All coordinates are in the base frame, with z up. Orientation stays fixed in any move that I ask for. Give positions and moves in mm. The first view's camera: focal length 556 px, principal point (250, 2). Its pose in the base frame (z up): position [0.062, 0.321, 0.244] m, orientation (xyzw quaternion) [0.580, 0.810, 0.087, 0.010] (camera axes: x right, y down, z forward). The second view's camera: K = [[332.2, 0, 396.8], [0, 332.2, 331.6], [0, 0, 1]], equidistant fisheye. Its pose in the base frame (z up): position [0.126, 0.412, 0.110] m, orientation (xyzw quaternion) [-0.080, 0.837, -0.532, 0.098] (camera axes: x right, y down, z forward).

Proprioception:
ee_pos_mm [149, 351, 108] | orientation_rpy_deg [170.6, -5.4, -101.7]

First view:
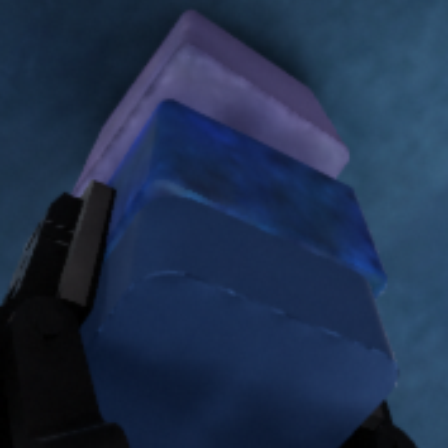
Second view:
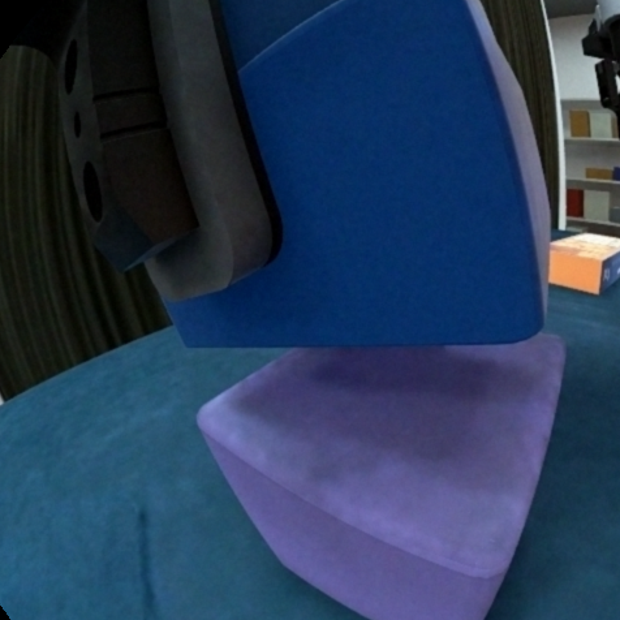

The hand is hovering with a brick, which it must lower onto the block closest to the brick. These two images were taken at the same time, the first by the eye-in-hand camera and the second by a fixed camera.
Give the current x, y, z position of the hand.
[149, 351, 108]

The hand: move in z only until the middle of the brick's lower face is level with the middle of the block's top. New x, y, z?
[149, 351, 84]
